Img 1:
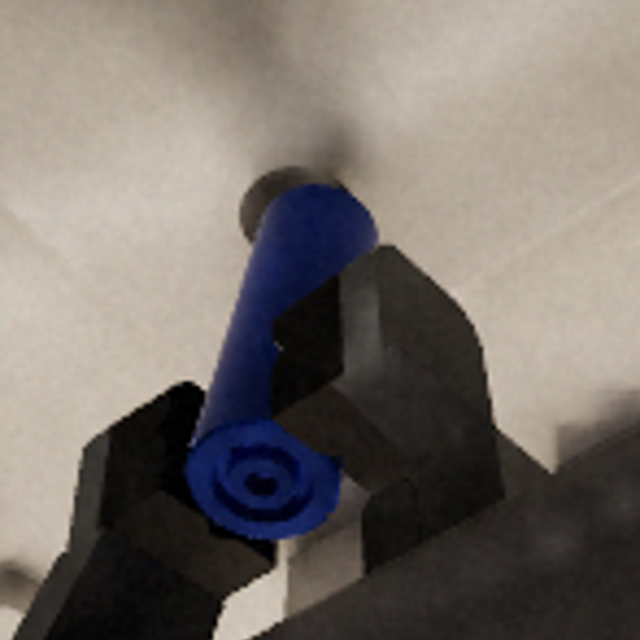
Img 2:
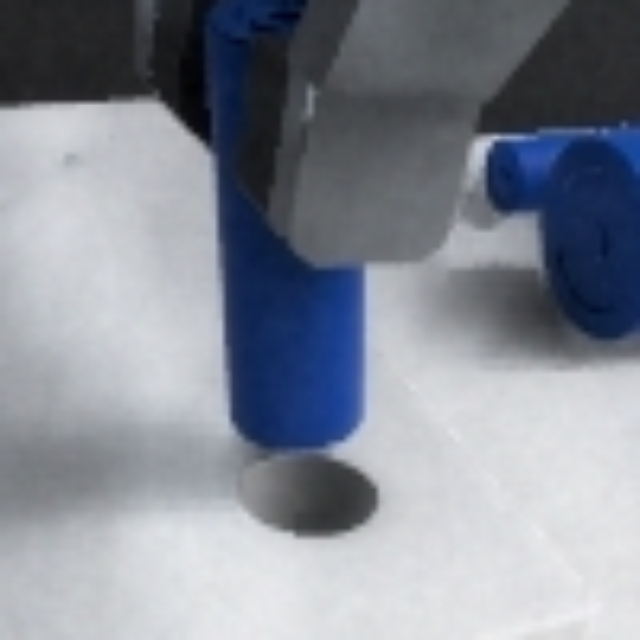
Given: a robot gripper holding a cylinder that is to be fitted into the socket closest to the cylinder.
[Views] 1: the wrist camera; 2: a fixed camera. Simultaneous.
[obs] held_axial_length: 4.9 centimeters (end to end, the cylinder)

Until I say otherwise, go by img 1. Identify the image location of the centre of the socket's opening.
(298, 218)

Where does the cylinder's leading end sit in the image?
(319, 235)

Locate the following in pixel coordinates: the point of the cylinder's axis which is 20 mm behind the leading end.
(299, 321)

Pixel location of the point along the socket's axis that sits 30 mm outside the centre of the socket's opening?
(282, 359)

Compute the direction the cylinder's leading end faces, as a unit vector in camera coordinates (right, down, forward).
[0.14, -0.51, 0.85]

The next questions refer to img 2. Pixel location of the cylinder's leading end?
(297, 415)

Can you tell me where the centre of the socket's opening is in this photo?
(309, 493)

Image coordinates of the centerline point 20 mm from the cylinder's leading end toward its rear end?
(293, 269)

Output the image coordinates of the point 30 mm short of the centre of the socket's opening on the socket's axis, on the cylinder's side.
(329, 274)

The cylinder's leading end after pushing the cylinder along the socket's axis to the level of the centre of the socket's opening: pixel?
(292, 472)

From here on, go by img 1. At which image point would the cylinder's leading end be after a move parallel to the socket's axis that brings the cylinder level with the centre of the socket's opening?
(322, 200)

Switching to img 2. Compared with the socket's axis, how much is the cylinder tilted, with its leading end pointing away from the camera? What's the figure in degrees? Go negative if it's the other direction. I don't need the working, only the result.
+2

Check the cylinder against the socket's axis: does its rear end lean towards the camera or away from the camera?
Towards

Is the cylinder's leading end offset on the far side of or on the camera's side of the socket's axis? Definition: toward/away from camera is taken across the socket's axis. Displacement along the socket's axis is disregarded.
Far side

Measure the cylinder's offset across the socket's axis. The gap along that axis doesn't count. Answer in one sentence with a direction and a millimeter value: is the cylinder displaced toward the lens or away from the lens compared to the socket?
It is displaced 4.0 mm away from the lens.

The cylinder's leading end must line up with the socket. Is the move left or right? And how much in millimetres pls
2.3 mm right

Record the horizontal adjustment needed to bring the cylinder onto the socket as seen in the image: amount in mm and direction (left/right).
2.3 mm right

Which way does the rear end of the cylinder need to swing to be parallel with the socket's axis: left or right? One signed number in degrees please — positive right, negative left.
+5

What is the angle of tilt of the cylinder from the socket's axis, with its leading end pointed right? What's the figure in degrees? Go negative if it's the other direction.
+5

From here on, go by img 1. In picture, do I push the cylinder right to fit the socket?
No

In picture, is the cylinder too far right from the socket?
Yes
